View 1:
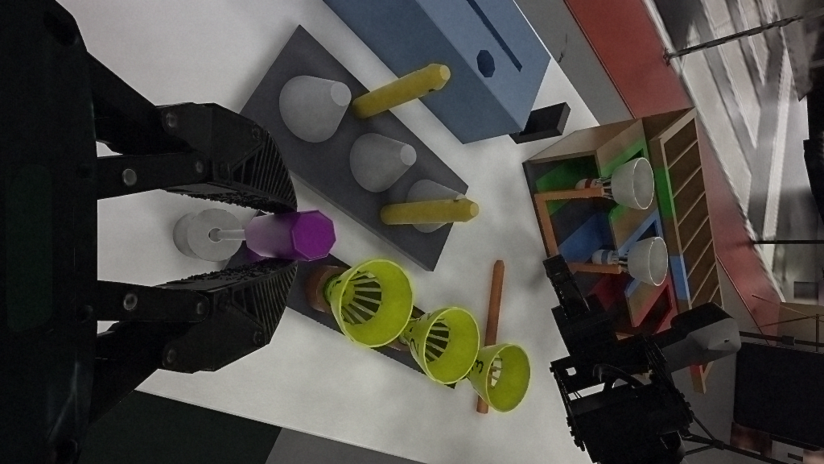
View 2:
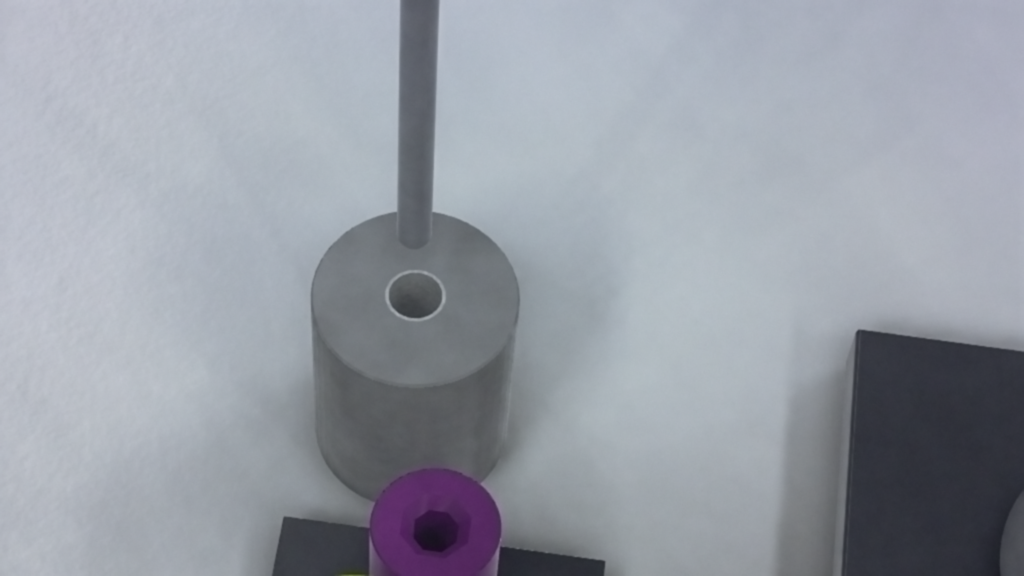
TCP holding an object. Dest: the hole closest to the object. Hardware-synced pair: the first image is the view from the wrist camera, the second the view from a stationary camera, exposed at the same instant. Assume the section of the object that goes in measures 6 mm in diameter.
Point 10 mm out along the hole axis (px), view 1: (220, 235)

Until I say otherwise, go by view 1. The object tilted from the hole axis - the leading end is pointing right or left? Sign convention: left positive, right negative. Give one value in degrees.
-1

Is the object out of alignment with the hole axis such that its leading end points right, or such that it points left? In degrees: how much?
Right, 1 degree

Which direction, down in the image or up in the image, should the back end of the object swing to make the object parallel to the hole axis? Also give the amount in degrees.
0 degrees

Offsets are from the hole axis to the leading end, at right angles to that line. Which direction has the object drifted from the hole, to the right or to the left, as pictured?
It has drifted to the left.

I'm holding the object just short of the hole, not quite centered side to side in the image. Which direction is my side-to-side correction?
Rightward.
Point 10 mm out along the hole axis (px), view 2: (416, 264)
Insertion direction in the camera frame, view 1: [-0.64, 0.00, 0.77]
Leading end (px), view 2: (414, 238)
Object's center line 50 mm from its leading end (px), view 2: (418, 58)

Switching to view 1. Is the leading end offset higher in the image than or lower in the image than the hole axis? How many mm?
Higher, 0.1 mm
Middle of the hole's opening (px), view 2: (415, 295)
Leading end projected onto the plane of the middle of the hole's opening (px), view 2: (412, 288)
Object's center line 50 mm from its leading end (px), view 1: (244, 235)
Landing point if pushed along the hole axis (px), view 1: (213, 234)
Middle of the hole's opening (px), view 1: (216, 235)
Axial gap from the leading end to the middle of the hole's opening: 16.0 mm
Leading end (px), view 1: (220, 234)

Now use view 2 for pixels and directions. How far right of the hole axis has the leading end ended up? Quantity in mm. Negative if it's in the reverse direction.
-0.6

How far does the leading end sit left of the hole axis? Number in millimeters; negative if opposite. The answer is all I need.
0.6
